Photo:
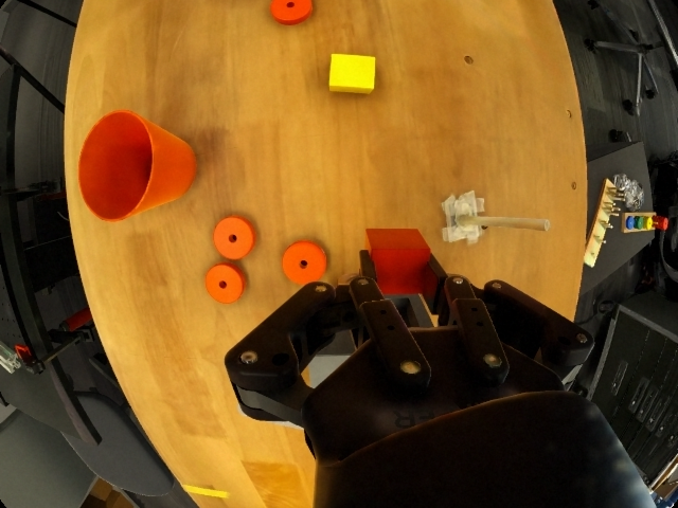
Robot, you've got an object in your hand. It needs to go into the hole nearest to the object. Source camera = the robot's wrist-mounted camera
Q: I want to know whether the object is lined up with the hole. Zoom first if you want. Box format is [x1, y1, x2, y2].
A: [290, 200, 490, 400]
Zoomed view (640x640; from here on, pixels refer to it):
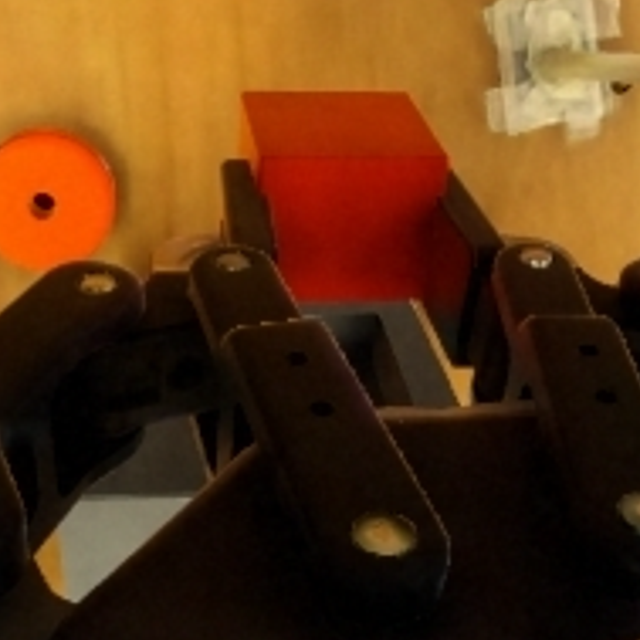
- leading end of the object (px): (328, 257)
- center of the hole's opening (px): (317, 361)
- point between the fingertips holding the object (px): (332, 206)
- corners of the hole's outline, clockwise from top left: (228, 318), (377, 312), (417, 406), (245, 417)
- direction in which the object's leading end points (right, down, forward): [0.01, 0.91, 0.42]
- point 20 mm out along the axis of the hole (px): (326, 284)
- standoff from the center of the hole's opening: 32.3 mm
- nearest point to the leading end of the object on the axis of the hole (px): (331, 232)
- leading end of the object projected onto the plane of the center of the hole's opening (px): (314, 389)
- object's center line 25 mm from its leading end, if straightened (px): (339, 137)
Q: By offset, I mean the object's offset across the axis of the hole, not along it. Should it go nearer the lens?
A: No
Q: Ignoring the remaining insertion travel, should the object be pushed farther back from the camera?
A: Yes.
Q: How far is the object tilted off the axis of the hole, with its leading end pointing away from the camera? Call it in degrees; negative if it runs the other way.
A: 0
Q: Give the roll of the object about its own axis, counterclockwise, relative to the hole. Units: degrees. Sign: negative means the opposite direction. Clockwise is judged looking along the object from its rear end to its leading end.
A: -2
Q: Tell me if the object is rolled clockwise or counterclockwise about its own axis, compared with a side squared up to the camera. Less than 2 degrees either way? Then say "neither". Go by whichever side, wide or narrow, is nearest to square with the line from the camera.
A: counterclockwise
